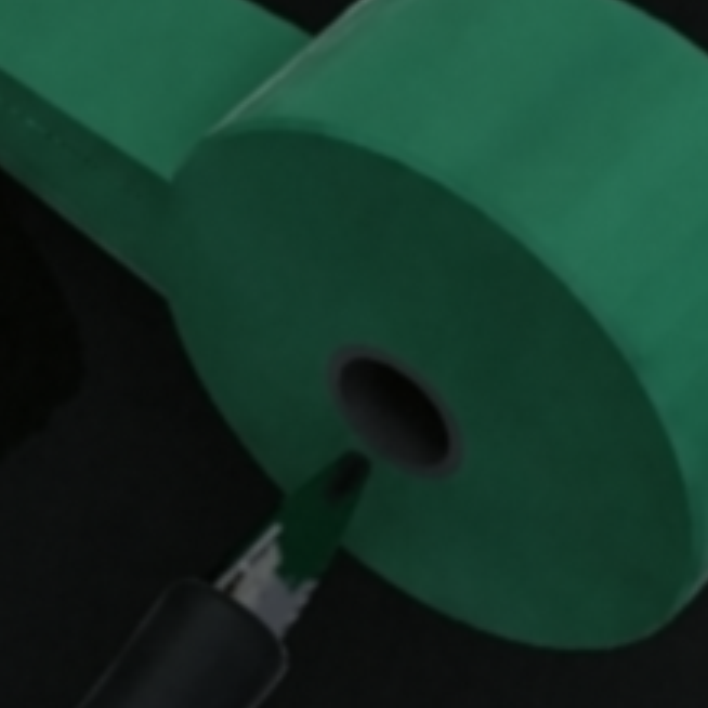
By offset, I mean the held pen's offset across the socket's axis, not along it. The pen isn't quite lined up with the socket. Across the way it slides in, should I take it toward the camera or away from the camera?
toward
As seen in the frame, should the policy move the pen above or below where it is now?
Above
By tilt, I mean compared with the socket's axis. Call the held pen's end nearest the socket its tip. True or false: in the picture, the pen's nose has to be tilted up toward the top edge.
False
